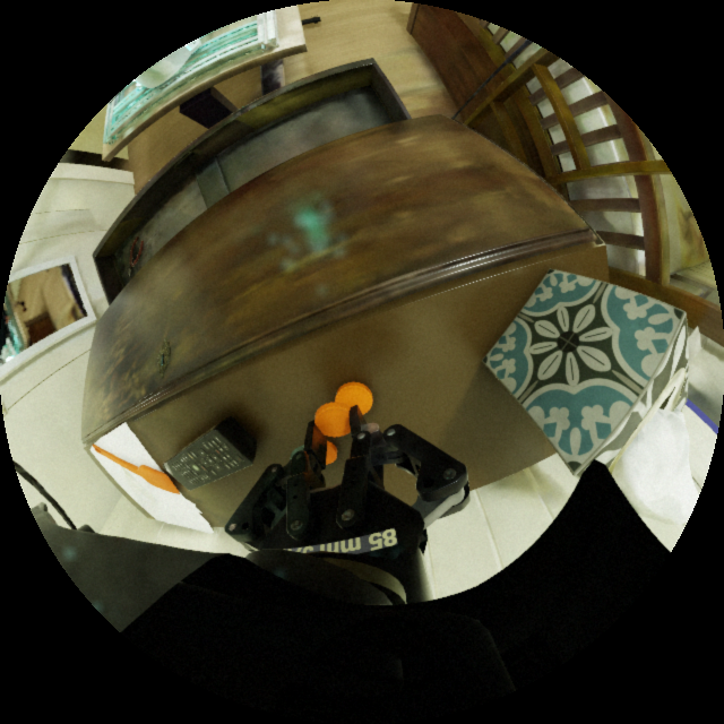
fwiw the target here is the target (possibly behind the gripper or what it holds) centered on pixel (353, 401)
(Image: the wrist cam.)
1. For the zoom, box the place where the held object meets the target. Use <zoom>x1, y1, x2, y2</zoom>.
<zoom>280, 350, 400, 470</zoom>
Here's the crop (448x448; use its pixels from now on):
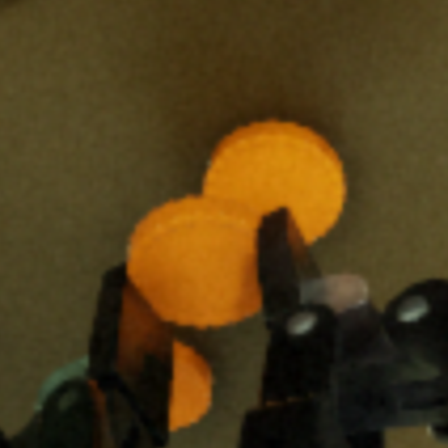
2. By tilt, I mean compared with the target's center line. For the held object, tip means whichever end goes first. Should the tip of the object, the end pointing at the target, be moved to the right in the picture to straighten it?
Yes
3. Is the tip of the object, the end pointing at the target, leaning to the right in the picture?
No
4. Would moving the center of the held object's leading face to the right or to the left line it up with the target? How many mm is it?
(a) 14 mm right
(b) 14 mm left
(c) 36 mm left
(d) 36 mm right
a
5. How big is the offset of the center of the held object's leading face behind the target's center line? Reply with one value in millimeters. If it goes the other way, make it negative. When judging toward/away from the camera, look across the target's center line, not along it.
+2
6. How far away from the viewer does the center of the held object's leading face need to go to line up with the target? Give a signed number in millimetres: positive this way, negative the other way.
-2
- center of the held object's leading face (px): [204, 253]
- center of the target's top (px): [273, 195]
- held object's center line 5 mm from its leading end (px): [205, 269]
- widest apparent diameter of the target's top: 140 px
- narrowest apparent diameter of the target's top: 115 px
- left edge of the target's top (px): [203, 187]
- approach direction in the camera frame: [0.01, -0.43, 0.91]
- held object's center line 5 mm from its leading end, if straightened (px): [201, 268]
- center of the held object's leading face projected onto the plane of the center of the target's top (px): [213, 197]
